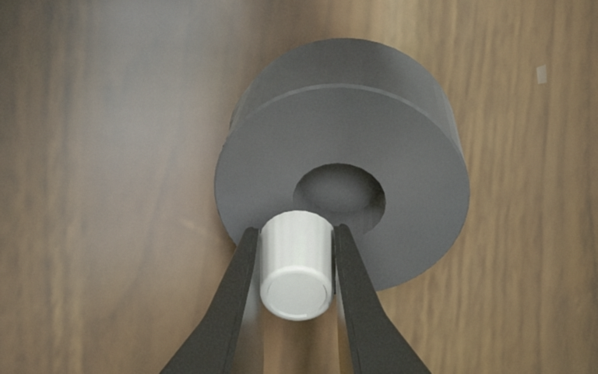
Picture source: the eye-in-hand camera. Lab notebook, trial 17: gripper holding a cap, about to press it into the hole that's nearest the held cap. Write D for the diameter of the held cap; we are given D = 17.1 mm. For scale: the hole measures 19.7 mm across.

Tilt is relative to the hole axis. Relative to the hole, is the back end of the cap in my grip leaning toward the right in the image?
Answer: Yes

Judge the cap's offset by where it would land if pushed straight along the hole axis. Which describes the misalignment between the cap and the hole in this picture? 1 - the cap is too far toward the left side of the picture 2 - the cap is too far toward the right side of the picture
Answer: 1

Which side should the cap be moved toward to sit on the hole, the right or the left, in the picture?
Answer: right

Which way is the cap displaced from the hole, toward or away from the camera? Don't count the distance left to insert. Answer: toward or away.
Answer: away
